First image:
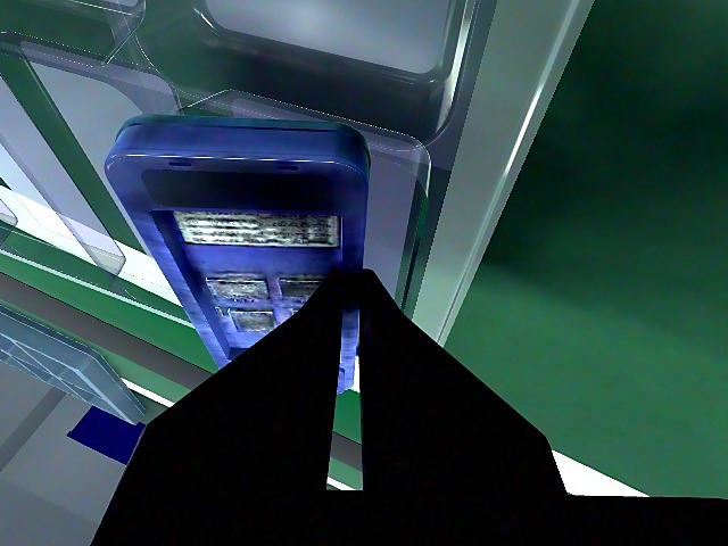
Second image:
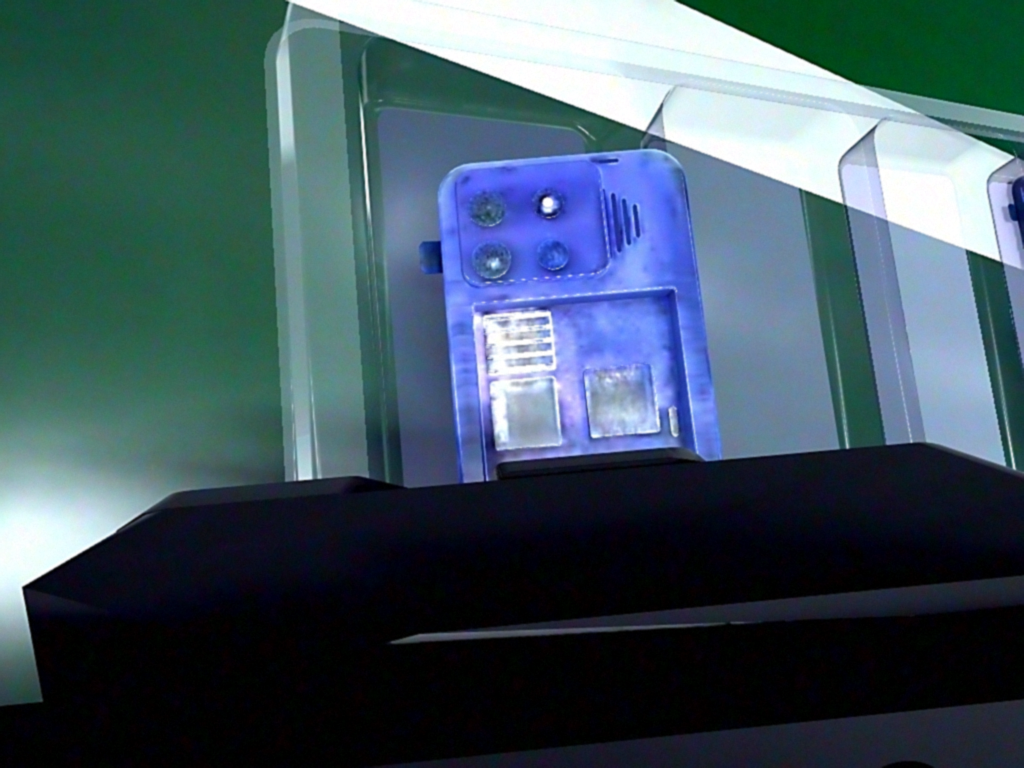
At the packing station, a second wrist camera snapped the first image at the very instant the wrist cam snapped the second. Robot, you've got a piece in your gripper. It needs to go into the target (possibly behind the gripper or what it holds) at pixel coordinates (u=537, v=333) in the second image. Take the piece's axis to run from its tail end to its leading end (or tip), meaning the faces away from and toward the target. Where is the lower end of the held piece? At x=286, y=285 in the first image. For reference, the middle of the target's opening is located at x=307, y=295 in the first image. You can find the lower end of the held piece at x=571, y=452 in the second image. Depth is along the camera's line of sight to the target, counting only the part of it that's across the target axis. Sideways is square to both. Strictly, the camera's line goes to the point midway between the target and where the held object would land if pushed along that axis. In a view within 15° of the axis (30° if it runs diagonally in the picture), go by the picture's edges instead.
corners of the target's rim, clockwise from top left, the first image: x=156, y=97, x=436, y=174, x=385, y=396, x=253, y=346
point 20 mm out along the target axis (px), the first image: x=285, y=334
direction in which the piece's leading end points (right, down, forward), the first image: [0.00, -0.81, 0.59]
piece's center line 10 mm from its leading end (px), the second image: x=575, y=452
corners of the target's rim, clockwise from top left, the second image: x=352, y=23, x=637, y=70, x=708, y=620, x=400, y=692
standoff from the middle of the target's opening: 1.68 cm
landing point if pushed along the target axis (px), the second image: x=540, y=455
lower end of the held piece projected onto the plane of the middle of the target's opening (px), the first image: x=307, y=249

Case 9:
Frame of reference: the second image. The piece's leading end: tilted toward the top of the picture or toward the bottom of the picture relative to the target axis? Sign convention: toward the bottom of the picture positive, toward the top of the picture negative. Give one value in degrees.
5.2

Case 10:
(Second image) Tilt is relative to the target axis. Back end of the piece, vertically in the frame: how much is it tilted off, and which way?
5.2°, up

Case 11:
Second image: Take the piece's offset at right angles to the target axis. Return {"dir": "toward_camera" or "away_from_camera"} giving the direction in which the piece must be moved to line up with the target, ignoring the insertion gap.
{"dir": "away_from_camera"}

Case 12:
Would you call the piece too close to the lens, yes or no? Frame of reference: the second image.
Yes

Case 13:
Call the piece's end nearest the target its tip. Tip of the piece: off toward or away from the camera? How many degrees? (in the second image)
Away, 20.5°

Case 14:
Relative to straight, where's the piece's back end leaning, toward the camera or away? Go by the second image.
It's leaning toward the camera.

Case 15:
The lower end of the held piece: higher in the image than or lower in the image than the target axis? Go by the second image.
lower

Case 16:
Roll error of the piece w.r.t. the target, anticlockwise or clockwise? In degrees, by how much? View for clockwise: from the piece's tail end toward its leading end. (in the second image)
0.7° clockwise
